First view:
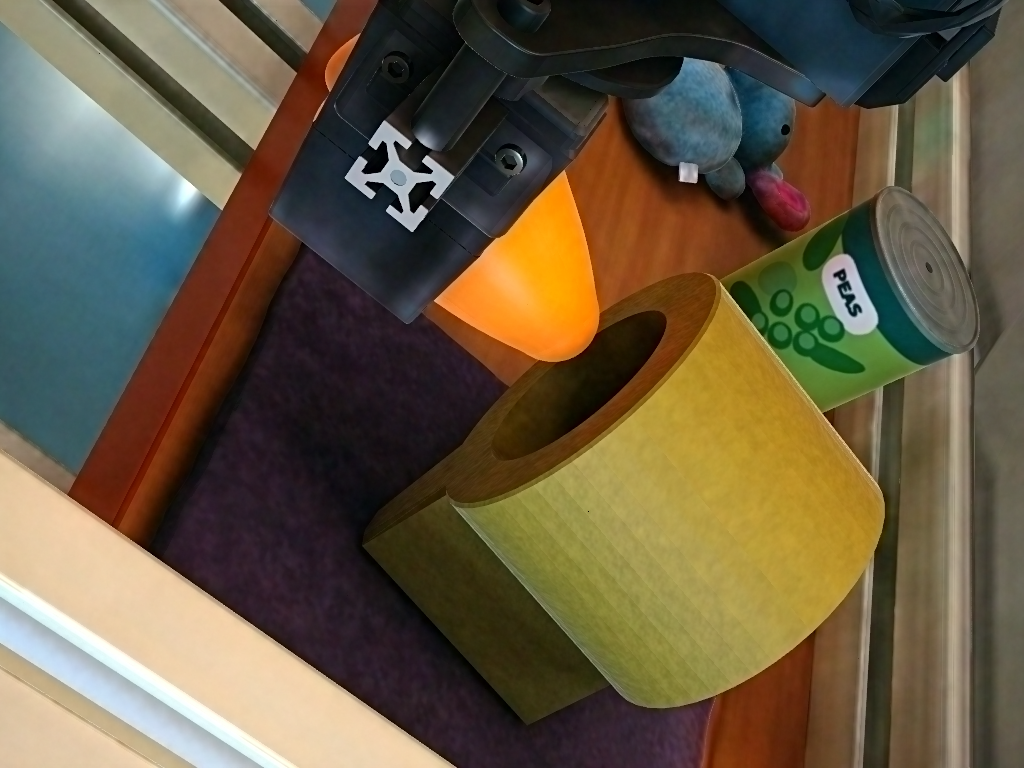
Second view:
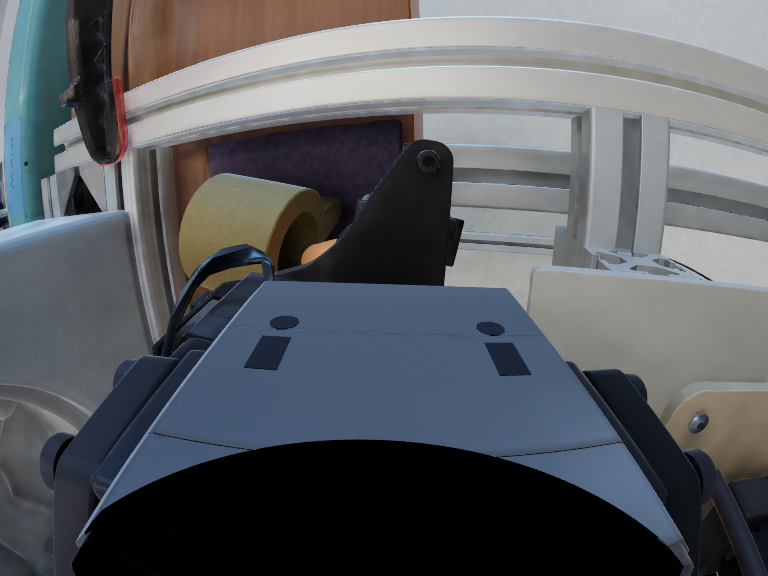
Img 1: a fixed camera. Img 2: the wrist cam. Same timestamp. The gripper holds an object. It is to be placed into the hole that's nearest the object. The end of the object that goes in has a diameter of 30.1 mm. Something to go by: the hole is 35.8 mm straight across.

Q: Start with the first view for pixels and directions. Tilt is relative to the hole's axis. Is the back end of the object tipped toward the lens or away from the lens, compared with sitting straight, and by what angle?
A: Toward the lens, 5.9°
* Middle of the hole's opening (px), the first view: (577, 383)
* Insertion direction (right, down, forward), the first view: [0.63, 0.74, 0.25]
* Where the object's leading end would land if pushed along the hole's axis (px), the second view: (294, 255)
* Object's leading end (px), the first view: (579, 350)
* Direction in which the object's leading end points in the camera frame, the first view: [0.58, 0.73, 0.35]
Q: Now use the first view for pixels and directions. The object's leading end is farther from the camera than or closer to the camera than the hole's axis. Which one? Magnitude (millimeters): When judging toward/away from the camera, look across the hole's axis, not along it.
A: Closer, 2.5 mm
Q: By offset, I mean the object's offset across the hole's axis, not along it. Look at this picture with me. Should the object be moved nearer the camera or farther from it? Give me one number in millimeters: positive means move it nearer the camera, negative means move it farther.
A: -2.5 mm
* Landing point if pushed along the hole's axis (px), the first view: (597, 372)
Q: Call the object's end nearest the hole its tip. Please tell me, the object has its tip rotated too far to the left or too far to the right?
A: Too far to the left.
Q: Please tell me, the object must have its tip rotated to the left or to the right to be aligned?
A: To the right.
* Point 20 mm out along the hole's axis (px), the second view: (341, 263)
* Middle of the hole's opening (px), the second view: (299, 252)
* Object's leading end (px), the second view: (303, 257)
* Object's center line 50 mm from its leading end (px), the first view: (386, 97)
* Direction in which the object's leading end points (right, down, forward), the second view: [-0.93, -0.24, 0.29]
